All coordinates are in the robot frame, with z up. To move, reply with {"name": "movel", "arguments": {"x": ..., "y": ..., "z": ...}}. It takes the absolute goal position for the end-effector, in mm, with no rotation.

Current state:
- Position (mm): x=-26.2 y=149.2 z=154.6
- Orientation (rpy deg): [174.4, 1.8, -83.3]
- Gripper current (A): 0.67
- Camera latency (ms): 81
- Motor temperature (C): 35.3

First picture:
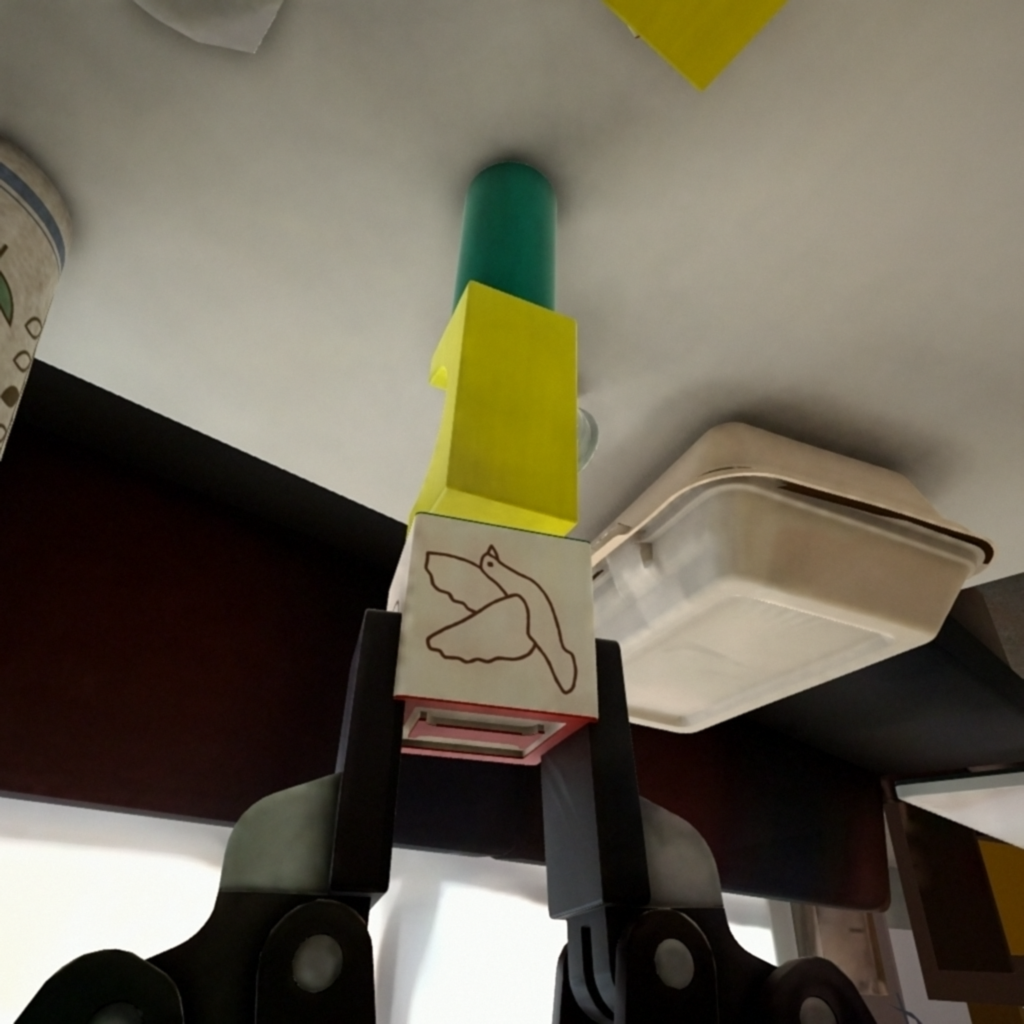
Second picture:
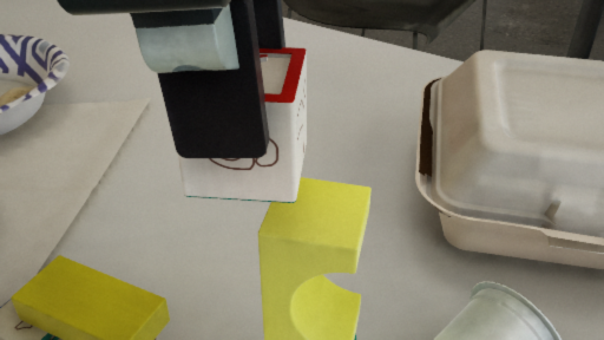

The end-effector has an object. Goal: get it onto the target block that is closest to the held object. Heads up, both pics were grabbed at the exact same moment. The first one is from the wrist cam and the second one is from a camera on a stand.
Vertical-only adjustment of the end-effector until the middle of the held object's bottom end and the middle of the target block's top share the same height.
{"name": "movel", "arguments": {"x": -26.2, "y": 149.2, "z": 137.3}}
